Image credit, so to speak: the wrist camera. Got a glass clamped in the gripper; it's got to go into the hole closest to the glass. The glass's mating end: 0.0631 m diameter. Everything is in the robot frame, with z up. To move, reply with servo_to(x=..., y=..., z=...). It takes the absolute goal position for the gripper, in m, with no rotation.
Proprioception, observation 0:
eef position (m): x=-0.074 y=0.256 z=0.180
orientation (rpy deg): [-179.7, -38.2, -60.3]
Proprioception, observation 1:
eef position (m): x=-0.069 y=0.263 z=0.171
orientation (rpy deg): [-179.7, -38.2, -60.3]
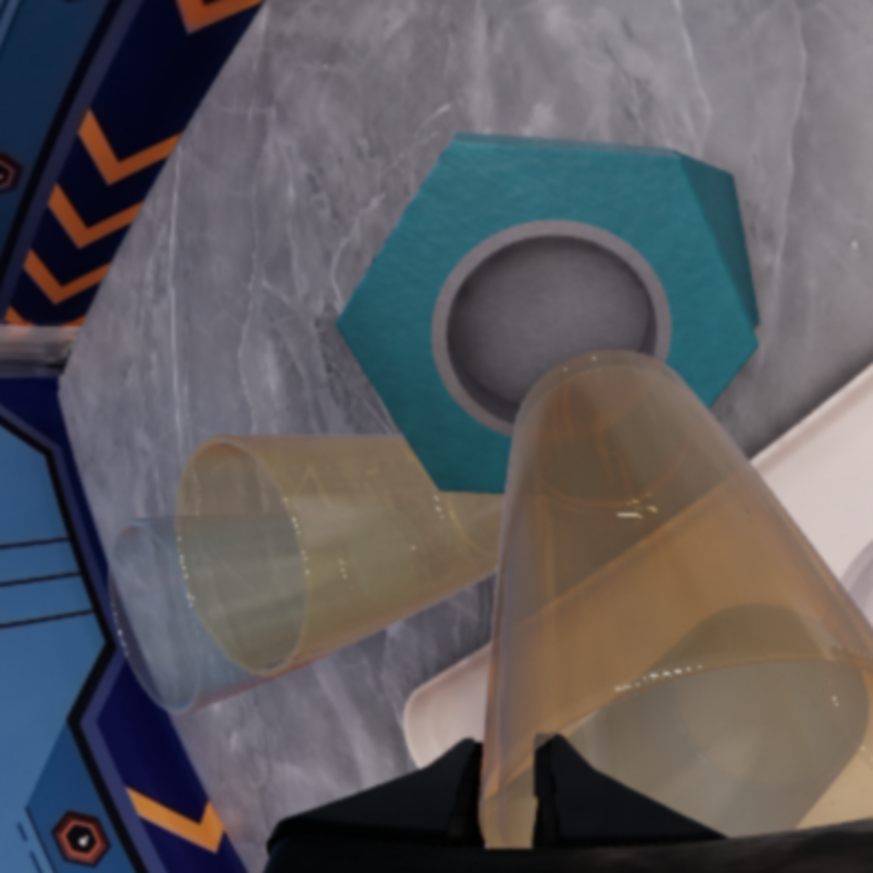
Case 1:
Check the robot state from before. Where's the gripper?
x=-0.069 y=0.263 z=0.171
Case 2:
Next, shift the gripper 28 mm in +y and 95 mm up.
servo_to(x=-0.069, y=0.291, z=0.266)
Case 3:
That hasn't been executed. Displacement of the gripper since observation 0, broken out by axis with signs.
x=0.005 y=0.007 z=-0.009
